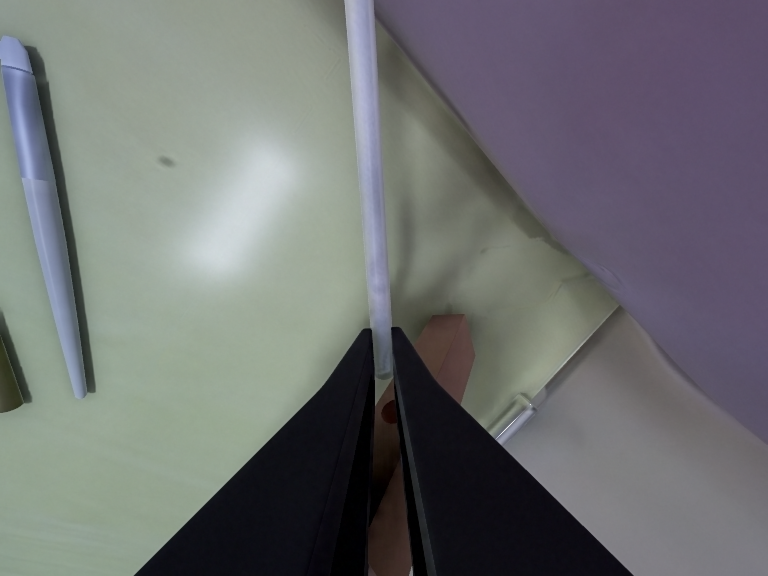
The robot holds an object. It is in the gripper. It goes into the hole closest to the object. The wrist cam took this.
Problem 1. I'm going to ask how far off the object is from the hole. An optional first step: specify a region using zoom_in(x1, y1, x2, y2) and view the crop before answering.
zoom_in(290, 290, 480, 480)
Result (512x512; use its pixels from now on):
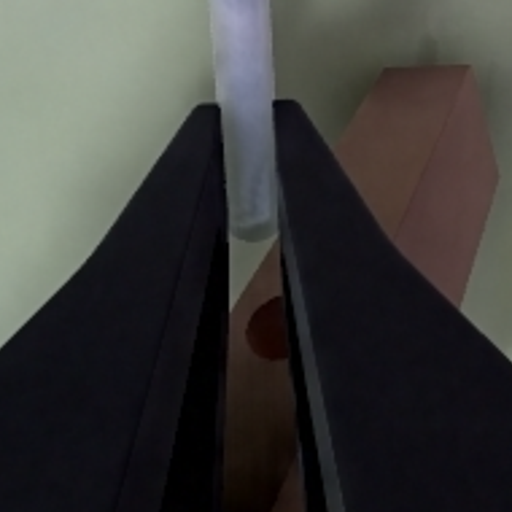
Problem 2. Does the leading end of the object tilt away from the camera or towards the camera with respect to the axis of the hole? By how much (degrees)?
towards, 1°
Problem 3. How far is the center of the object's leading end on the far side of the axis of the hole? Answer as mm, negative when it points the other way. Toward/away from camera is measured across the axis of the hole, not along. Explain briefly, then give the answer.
Leading end at [254, 232], hole at [283, 325]
Gap along the axis ≈ 13.0 mm
Pushed straight in, it lands at [284, 303]
Its miss has a component of 18.8 px away from the camera
Scale that way ≈ 5.4 px/mm
Offset = 18.8 / 5.4 = 3.5 mm
So: 3.5
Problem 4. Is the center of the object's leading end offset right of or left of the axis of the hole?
right
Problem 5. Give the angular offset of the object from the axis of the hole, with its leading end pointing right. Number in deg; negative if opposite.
-16
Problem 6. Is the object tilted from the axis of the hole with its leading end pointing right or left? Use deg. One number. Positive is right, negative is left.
-16
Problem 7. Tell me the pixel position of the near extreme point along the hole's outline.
[296, 355]
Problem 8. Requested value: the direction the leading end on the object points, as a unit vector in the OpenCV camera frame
[0.06, 0.97, 0.25]
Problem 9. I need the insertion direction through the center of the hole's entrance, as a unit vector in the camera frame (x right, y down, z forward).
[0.32, 0.90, 0.31]
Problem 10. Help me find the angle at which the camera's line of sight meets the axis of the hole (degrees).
46°
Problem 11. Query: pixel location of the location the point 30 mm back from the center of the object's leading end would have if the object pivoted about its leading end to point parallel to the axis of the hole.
[176, 38]
